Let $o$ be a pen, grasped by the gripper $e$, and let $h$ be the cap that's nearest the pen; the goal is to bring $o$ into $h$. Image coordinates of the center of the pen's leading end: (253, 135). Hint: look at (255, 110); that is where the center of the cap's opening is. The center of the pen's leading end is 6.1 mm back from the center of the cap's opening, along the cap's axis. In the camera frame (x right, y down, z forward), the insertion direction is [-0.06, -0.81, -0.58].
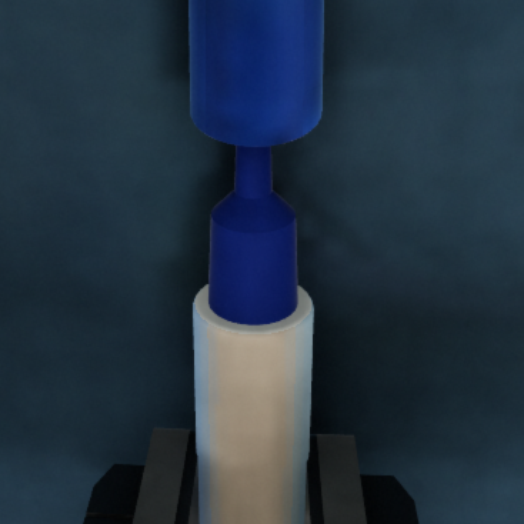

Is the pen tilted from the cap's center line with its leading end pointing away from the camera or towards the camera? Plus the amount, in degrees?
away, 11°

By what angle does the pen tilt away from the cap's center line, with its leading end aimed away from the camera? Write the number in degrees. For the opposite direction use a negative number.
11

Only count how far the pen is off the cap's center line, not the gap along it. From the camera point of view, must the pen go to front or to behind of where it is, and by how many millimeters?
To front, 4.1 mm

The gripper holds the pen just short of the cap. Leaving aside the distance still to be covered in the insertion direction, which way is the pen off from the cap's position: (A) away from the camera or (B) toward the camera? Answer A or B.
A

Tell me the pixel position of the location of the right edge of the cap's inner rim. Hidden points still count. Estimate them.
(317, 110)

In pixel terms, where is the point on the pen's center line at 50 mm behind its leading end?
(252, 481)

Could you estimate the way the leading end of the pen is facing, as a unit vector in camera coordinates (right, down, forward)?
[-0.04, -0.91, -0.41]

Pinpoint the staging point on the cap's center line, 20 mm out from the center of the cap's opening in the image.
(255, 252)

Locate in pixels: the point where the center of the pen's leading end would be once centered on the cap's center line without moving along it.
(255, 156)

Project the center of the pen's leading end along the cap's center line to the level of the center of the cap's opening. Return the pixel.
(253, 90)

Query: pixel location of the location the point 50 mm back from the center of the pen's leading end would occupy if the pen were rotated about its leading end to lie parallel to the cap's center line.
(253, 428)

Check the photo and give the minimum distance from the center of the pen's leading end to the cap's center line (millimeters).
4.2 mm
